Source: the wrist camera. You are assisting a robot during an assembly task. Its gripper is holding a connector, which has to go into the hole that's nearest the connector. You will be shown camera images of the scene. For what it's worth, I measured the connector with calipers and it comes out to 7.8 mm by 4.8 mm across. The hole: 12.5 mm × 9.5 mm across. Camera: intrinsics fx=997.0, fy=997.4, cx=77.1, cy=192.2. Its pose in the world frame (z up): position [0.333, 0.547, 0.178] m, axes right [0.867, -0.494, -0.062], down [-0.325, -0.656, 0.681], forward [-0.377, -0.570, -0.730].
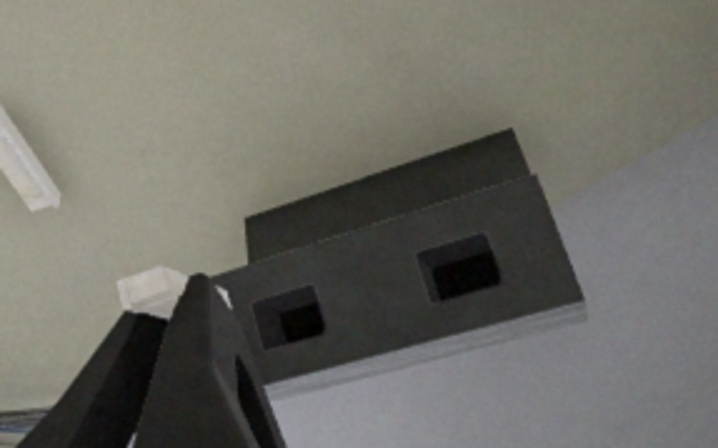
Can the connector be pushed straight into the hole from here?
Not yet. Shift the connector 3.4 mm up in the image and 8.9 mm closer to the camera. Then guide it straight in.
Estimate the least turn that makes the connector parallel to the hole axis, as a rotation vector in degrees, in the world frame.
[0, 0, 0]
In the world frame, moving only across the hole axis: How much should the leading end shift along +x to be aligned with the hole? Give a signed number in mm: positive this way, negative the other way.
9.2
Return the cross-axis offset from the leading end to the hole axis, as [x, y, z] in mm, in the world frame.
[9.2, -1.2, 2.0]
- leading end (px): (211, 309)
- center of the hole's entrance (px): (288, 317)
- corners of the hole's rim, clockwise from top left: (251, 302), (313, 283), (327, 333), (263, 350)
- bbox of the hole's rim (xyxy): [251, 283, 327, 350]
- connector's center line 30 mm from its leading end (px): (144, 288)
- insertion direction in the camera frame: [0.46, 0.22, 0.86]
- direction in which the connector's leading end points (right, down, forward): [0.46, 0.21, 0.87]
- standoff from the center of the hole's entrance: 16.4 mm
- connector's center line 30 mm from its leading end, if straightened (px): (144, 286)
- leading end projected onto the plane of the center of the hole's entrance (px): (240, 318)
